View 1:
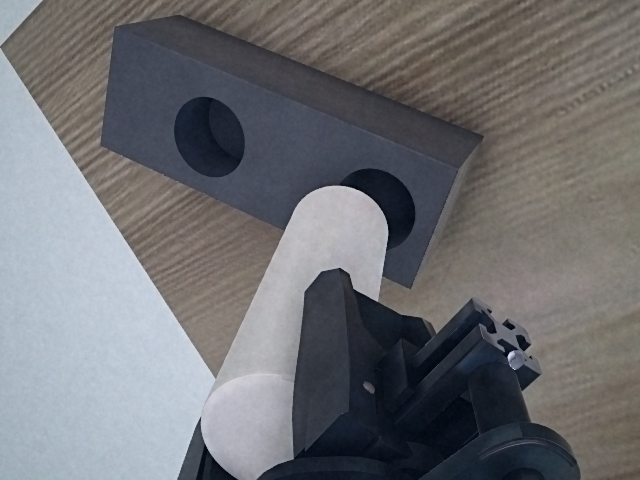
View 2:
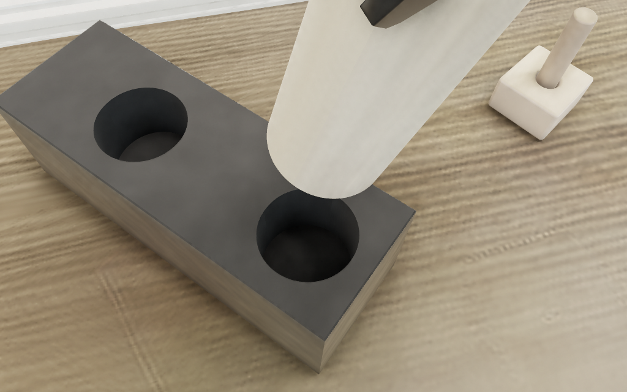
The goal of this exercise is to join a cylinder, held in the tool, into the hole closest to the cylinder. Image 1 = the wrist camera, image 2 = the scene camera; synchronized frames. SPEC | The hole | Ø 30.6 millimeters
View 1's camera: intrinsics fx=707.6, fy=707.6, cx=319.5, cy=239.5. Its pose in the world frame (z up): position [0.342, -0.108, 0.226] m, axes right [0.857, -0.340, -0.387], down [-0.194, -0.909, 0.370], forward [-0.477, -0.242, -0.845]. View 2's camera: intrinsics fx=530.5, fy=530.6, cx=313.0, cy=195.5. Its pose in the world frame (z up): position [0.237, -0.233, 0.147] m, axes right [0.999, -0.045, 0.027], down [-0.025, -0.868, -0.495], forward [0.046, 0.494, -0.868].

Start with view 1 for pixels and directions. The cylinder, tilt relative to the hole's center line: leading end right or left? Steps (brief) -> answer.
Leading end at x=339, y=230
50 mm back along its center line: x=310, y=323
If it were straight, that would be at x=263, y=305
The difference has a component of 45.7 px right
At about 3.88 px/mm, that's 45.7 / 3.88 = 11.8 mm
Its rear end leans asin(11.8 / 50) = 14° that way, so its leading end points left
So: Left
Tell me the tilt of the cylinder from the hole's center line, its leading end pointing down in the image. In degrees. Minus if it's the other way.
-4
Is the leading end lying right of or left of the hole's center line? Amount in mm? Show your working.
Leading end at x=339, y=230, hole at x=373, y=210
Gap along the axis ≈ 37.5 mm
Pushed straight in, it lands at x=378, y=191
Its miss has a component of 4.8 px right
Scale that way ≈ 2.77 px/mm
Offset = 4.8 / 2.77 = 1.7 mm
So: Right, 1.7 mm
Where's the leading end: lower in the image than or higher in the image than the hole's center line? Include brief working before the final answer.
Leading end at x=339, y=230, hole at x=373, y=210
Gap along the axis ≈ 37.5 mm
Pushed straight in, it lands at x=378, y=191
Its miss has a component of 19.5 px up in the image
Scale that way ≈ 2.71 px/mm
Offset = 19.5 / 2.71 = 7.2 mm
So: Higher
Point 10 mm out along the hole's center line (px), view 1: x=363, y=220
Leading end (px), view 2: x=327, y=141
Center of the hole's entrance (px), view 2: x=307, y=233
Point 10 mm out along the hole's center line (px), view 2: x=308, y=217
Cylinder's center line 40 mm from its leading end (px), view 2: x=386, y=35
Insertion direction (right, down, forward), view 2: [-0.03, 0.50, 0.87]
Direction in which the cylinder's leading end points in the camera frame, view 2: [-0.23, 0.36, 0.90]
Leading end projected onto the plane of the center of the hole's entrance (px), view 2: x=321, y=214
